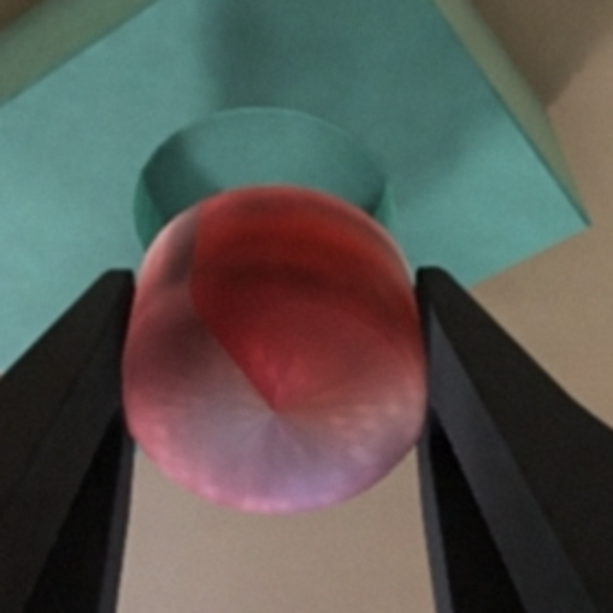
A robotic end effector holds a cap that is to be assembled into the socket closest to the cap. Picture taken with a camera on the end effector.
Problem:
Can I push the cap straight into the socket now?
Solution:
No. Tilt the cap's tail end 4° further from the camera, pivoting on its leading end. Shift the cap 1.7 mm to the left. Then push it straight in.

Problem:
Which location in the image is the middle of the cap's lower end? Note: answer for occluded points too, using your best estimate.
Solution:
(276, 303)

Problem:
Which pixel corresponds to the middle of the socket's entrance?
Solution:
(263, 218)

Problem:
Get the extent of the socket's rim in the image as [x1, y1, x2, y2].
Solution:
[133, 107, 394, 316]

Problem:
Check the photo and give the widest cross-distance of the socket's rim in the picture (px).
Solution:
262 px

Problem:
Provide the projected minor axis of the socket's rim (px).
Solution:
208 px

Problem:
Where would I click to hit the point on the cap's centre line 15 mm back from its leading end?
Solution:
(276, 397)

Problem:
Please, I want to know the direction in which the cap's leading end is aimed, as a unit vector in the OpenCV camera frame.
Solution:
[0.00, -0.47, 0.88]

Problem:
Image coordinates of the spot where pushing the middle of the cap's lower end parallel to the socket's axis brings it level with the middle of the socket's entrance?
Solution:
(276, 217)

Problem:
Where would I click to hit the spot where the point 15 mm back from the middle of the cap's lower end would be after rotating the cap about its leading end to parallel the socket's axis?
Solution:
(274, 404)
